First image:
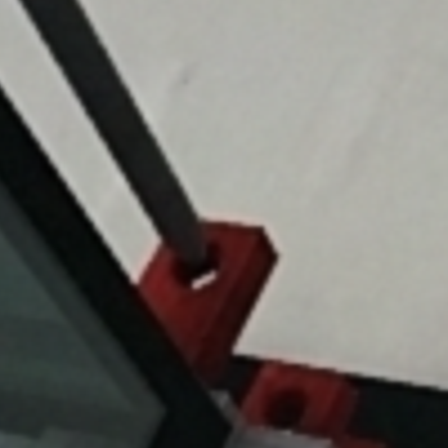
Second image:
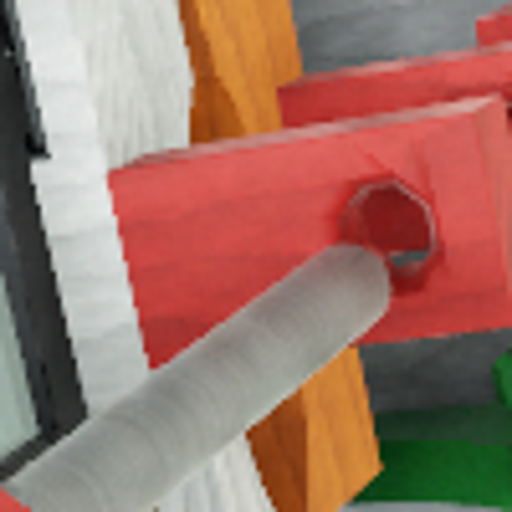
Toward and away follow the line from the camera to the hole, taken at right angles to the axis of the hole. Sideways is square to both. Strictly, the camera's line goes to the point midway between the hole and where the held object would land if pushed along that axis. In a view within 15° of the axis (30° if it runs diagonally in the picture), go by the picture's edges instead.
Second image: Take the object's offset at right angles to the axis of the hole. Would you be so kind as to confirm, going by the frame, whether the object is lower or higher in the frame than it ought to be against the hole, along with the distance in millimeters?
Lower, 2 mm
